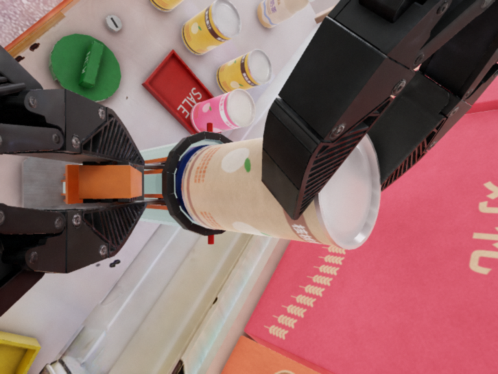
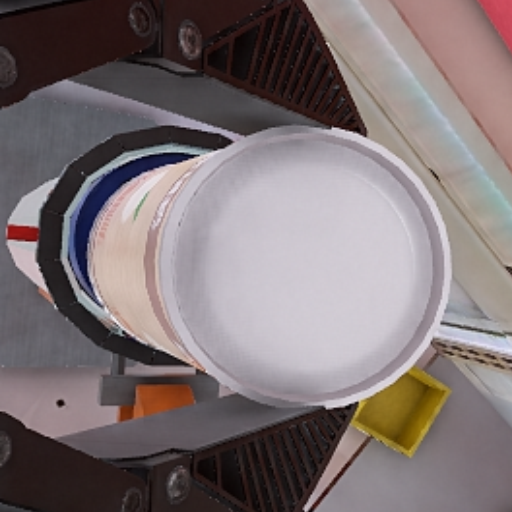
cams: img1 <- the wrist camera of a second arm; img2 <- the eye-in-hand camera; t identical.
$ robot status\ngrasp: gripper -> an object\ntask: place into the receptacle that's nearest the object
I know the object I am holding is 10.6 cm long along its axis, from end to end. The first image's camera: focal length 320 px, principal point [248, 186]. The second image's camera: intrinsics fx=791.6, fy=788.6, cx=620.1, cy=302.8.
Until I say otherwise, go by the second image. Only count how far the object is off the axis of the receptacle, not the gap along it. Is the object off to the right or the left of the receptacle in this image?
The right
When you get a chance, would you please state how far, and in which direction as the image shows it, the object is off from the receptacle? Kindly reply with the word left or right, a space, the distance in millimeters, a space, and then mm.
right 2.5 mm
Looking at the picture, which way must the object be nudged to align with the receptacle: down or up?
Up
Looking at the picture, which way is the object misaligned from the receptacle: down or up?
Down
